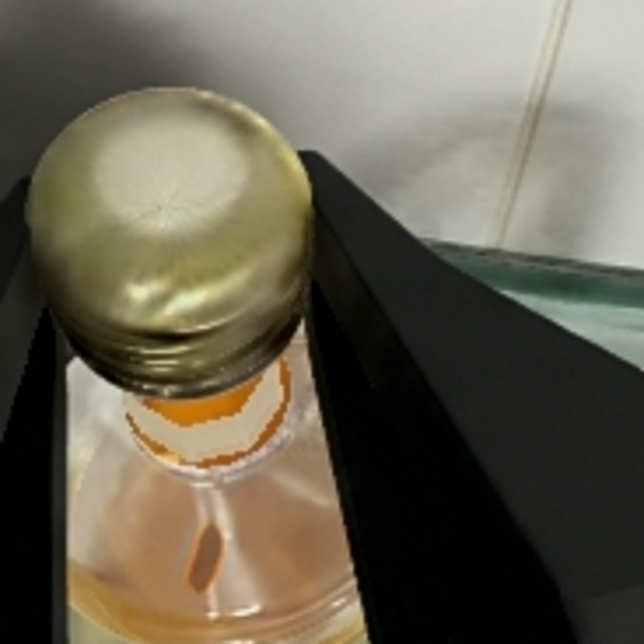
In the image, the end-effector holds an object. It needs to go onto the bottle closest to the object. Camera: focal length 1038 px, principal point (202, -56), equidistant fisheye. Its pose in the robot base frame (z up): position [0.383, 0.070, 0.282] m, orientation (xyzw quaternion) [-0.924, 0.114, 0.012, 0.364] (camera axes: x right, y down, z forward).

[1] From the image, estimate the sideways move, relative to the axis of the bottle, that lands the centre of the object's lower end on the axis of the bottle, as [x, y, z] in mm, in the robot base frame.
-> [-1.4, 2.5, 0.0]

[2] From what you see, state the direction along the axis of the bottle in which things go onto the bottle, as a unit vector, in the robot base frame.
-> [0.00, 0.00, -1.00]

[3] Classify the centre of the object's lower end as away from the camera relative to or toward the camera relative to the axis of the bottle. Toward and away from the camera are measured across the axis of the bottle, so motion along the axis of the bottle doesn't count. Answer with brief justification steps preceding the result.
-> Lower end at (179, 277), bottle at (195, 356)
Gap along the axis ≈ 32.4 mm
Pushed straight on, it lands at (208, 370)
Its miss has a component of 17.5 px toward the camera
Scale that way ≈ 6.65 px/mm
Offset = 17.5 / 6.65 = 2.6 mm
Answer: Toward

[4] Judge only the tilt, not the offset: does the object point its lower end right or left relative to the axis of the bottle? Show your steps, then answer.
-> Lower end at (179, 277)
10 mm back along its center line: (176, 242)
If it were straight, that would be at (167, 238)
The difference has a component of 7.3 px right
At about 9.79 px/mm, that's 7.3 / 9.79 = 0.7 mm
Its top leans asin(0.7 / 10) = 4° that way, so its lower end points left
Answer: Left

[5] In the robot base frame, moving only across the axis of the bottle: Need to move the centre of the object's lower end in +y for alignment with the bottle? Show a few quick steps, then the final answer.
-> Move right ≈ -1.2 mm, along [1.00, 0.09, 0.00]
Move away from the camera ≈ 2.6 mm, along [-0.09, 1.00, 0.00]
y: -1.2 × 0.09 + 2.6 × 1.0 = 2.5 mm
Answer: Yes

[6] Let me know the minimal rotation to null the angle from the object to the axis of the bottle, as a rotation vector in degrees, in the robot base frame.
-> [-4, -5, 0]

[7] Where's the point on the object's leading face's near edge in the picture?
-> (218, 396)

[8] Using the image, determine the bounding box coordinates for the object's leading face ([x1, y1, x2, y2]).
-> [51, 164, 309, 401]

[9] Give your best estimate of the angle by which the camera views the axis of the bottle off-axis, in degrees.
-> 21

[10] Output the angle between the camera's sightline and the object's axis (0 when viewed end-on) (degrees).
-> 21
